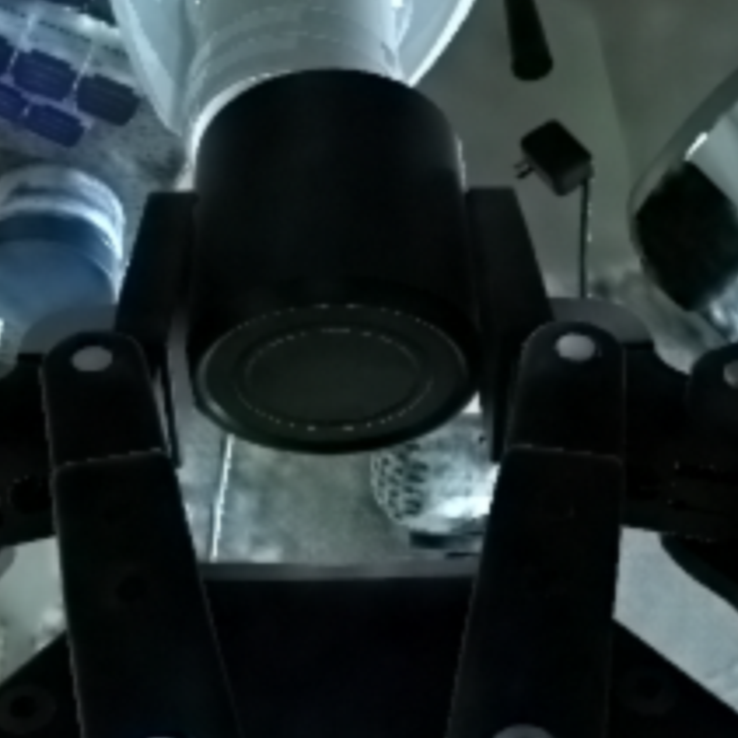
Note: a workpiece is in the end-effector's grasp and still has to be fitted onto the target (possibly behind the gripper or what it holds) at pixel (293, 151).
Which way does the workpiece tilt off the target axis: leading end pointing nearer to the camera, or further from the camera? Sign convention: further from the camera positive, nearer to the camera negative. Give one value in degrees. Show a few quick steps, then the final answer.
If it were straight, the workpiece would be seen about 45° from end-on
It's seen about 46° from end-on
Its rear end leans 46 - 45 = 1° further from the camera, so its leading end points nearer to the camera
Answer: -1

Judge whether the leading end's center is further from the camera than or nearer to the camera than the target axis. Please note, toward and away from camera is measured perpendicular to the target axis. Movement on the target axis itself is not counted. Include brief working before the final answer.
Leading end at (328, 165), target at (293, 151)
Gap along the axis ≈ 1.6 mm
Pushed straight on, it lands at (328, 158)
Its miss has a component of 6.6 px further from the camera
Scale that way ≈ 4.59 px/mm
Offset = 6.6 / 4.59 = 1.4 mm
Answer: further

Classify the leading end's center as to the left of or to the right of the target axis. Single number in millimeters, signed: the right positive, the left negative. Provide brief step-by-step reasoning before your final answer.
Leading end at (328, 165), target at (293, 151)
Gap along the axis ≈ 1.6 mm
Pushed straight on, it lands at (328, 158)
Its miss has a component of 34.9 px to the right
Scale that way ≈ 6.38 px/mm
Offset = 34.9 / 6.38 = 5.5 mm
Answer: 5.5

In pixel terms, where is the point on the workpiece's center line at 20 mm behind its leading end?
(330, 264)

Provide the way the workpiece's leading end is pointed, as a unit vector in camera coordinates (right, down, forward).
[-0.02, -0.71, 0.71]
